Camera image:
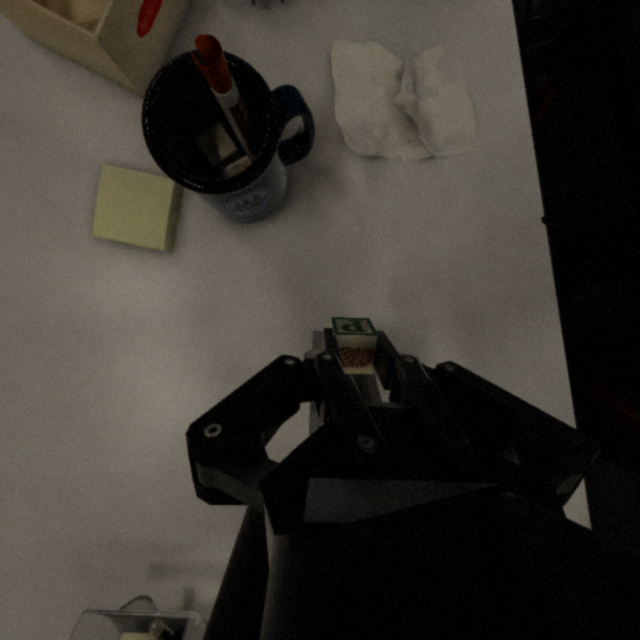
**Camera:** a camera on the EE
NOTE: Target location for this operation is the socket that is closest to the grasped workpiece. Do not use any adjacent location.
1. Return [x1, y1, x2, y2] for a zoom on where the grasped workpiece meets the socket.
[290, 280, 420, 410]
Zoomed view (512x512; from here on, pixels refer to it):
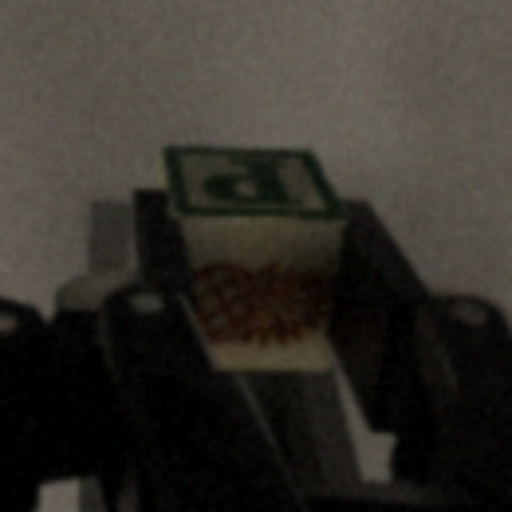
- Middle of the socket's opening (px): [223, 411]
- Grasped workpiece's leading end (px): [232, 325]
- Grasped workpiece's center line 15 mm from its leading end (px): [240, 253]
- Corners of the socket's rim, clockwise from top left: [135, 350], [295, 355], [325, 482], [139, 476]
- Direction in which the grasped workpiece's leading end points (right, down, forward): [-0.05, 0.92, 0.39]
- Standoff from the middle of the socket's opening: 21 mm
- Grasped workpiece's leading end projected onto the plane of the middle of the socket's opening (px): [221, 408]
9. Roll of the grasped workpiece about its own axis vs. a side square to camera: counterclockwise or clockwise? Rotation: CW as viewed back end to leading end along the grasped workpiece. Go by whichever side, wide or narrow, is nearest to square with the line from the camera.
Counterclockwise
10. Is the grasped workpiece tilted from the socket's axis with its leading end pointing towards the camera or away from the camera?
Towards
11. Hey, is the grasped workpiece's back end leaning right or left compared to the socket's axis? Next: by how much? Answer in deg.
1.3° left
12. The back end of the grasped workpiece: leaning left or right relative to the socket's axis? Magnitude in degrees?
1.3° left
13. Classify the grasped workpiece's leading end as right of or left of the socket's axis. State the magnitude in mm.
0 mm
